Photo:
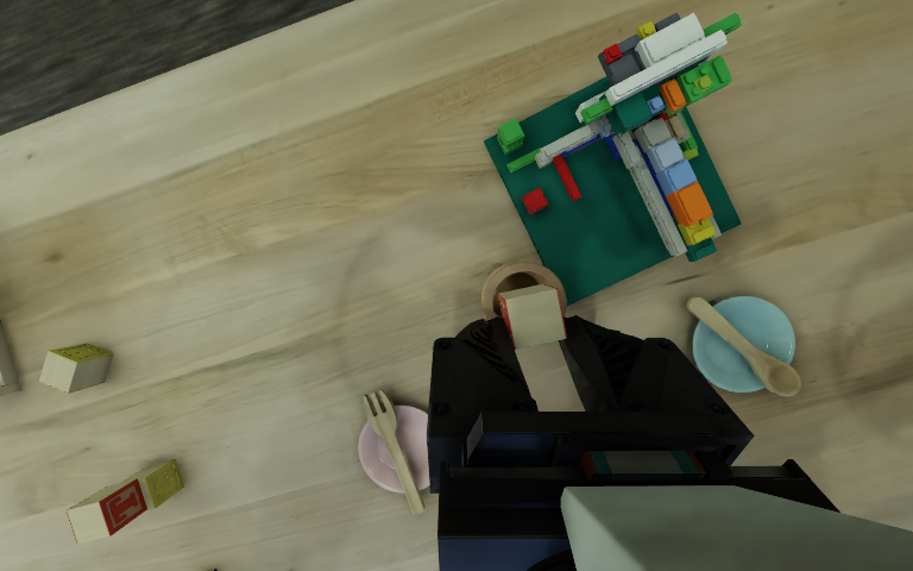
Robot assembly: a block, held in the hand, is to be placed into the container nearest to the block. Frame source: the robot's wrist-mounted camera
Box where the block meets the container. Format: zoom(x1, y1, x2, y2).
zoom(460, 240, 590, 370)
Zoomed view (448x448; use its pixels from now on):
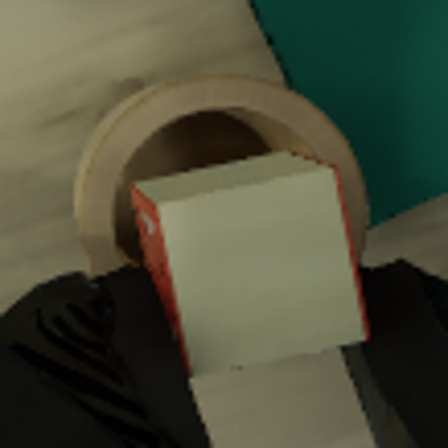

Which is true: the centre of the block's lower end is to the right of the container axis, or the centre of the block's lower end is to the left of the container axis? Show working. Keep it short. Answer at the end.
Leading end at (224, 242), container at (223, 217)
Gap along the axis ≈ 19.6 mm
Pushed straight in, it lands at (209, 230)
Its miss has a component of 13.7 px to the left
Scale that way ≈ 4.97 px/mm
Offset = 13.7 / 4.97 = 2.8 mm
Answer: Left

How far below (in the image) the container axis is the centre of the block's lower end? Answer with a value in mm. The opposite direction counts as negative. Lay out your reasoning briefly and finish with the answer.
Leading end at (224, 242), container at (223, 217)
Gap along the axis ≈ 19.6 mm
Pushed straight in, it lands at (209, 230)
Its miss has a component of 13.2 px toward the bottom of the picture
Scale that way ≈ 4.9 px/mm
Offset = 13.2 / 4.9 = 2.7 mm
Answer: 2.7

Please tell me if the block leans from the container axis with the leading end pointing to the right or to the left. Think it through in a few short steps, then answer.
Leading end at (224, 242)
20 mm back along its center line: (249, 262)
If it were straight, that would be at (242, 257)
The difference has a component of 7.4 px to the right
At about 6.02 px/mm, that's 7.4 / 6.02 = 1.2 mm
Its tail end leans asin(1.2 / 20) = 3° that way, so its leading end points to the left
Answer: Left
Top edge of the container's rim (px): (224, 107)
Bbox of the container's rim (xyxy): [113, 108, 334, 325]
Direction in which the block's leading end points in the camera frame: [0.00, -0.09, 1.00]
